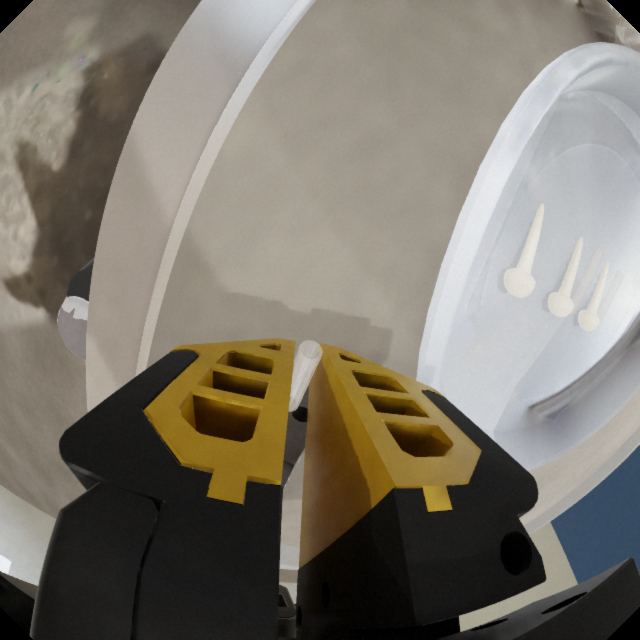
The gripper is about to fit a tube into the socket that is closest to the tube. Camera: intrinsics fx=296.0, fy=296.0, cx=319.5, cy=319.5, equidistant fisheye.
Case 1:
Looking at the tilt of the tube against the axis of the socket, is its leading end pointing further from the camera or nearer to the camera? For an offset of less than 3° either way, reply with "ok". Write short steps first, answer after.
If it were straight, the tube would be seen about 45° from end-on
It's seen about 22° from end-on
Its back end leans 45 - 22 = 23° nearer to the camera, so its leading end points further from the camera
=> further

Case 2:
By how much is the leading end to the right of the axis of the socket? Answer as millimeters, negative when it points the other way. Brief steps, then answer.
Leading end at [289, 403], socket at [301, 414]
Gap along the axis ≈ 4.0 mm
Pushed straight in, it lands at [287, 409]
Its miss has a component of 15.1 px to the left
Scale that way ≈ 2.5 px/mm
Offset = 15.1 / 2.5 = 6.0 mm
=> -6.0
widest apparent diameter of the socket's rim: 21 px
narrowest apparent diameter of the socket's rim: 15 px
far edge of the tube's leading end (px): [292, 395]
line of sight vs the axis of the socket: 44°
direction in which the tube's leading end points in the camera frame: [-0.23, 0.59, 0.77]
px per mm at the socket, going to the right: 2.5
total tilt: 23°
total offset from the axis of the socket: 6.1 mm
